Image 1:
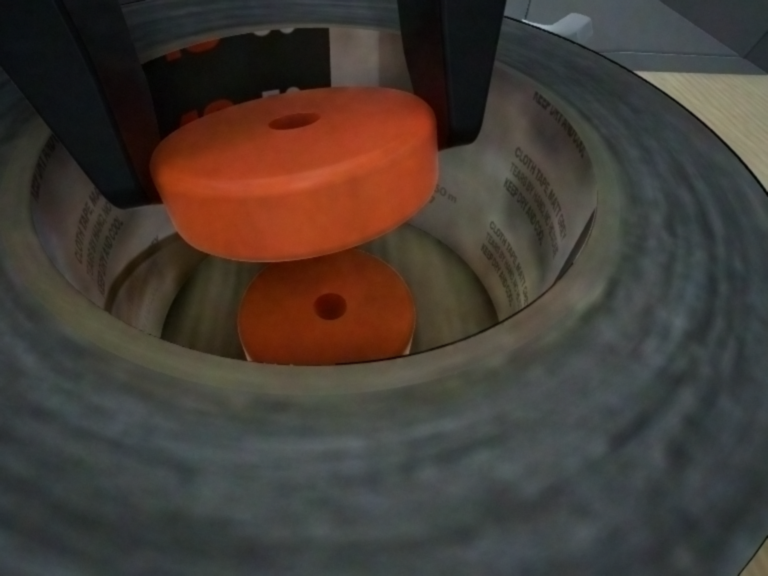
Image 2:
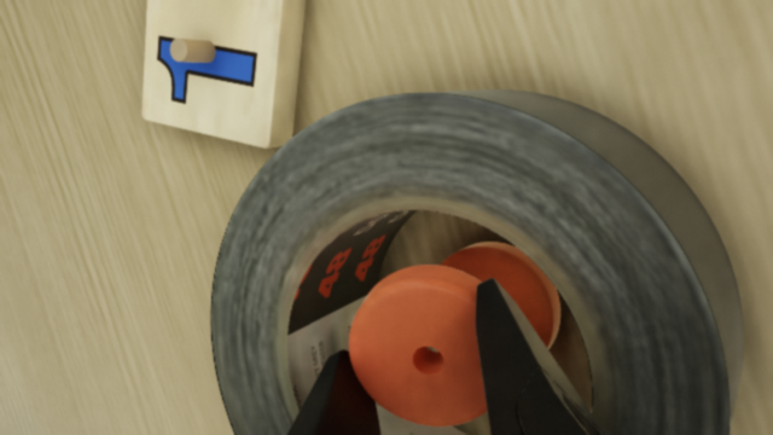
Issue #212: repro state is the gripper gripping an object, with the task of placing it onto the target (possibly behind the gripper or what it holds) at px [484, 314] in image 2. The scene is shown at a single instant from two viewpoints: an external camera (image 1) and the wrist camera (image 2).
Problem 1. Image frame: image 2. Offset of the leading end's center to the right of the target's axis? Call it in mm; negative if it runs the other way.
0.1
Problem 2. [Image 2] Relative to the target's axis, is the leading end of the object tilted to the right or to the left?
left
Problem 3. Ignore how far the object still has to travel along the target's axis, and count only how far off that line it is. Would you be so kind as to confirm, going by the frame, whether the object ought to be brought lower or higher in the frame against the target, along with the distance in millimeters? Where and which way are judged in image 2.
Lower, 4.2 mm
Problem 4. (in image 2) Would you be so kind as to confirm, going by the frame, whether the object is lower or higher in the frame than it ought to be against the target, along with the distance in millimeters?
Higher, 4.2 mm
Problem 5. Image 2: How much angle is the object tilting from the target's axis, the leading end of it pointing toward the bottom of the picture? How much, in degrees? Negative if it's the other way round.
-9
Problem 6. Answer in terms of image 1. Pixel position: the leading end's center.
x=309, y=192
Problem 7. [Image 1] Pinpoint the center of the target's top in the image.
x=328, y=305
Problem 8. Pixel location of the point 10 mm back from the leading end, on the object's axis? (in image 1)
x=293, y=122
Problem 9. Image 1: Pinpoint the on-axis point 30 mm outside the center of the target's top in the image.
x=322, y=189
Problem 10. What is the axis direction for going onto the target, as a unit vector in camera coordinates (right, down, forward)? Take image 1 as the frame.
[-0.07, 0.63, 0.77]
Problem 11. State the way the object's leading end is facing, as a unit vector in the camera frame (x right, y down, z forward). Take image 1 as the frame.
[0.11, 0.78, 0.61]
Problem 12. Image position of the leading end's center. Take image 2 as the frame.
x=435, y=335
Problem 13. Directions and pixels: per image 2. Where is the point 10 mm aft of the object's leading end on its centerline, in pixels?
x=427, y=357
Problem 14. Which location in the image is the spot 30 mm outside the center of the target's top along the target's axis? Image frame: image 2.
x=439, y=349
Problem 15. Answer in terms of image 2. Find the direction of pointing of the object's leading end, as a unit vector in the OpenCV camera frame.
[0.25, -0.33, 0.91]
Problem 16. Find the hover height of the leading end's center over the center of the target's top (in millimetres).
32.5
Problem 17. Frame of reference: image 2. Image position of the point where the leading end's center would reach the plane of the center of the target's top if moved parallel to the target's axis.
x=485, y=299
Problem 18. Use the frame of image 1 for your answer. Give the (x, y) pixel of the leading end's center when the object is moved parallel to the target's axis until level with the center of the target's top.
x=320, y=321
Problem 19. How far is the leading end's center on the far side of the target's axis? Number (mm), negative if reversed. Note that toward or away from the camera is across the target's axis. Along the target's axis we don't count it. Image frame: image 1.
-3.8
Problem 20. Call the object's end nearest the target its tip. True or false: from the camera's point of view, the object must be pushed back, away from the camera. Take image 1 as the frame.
True
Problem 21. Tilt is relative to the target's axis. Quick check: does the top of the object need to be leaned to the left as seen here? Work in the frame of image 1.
No.
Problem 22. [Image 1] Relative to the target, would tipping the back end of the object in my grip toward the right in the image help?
Yes
